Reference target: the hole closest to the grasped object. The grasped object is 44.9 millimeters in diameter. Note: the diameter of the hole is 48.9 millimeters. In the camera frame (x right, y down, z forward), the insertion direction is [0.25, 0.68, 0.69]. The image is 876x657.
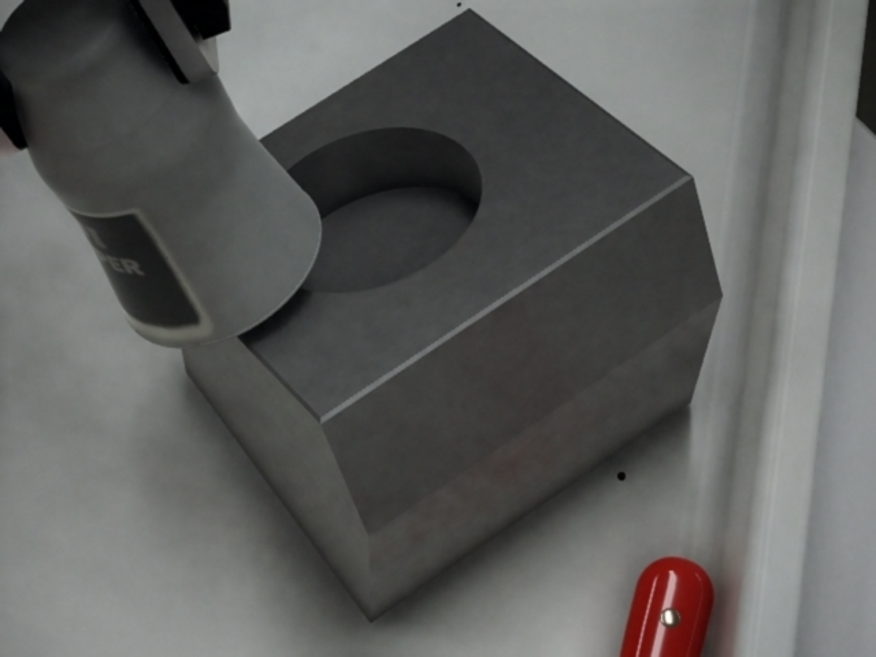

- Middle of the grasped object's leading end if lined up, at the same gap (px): [360, 191]
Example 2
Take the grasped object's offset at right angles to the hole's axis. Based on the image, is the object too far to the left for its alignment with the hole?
Yes
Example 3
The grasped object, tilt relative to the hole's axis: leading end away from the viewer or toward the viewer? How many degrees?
Away, 1°
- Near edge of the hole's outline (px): [399, 280]
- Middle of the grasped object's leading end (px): [220, 261]
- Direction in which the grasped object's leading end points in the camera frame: [0.37, 0.62, 0.69]
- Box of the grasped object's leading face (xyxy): [121, 178, 321, 348]
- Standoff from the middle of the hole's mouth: 4.7 mm
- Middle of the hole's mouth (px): [367, 207]
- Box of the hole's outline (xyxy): [253, 127, 482, 293]
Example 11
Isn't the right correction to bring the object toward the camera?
No
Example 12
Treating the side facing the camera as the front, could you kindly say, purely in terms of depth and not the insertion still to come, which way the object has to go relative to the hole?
Toward the back
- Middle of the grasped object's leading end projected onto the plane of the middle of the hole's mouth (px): [227, 277]
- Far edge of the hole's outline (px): [336, 140]
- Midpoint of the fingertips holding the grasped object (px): [110, 95]
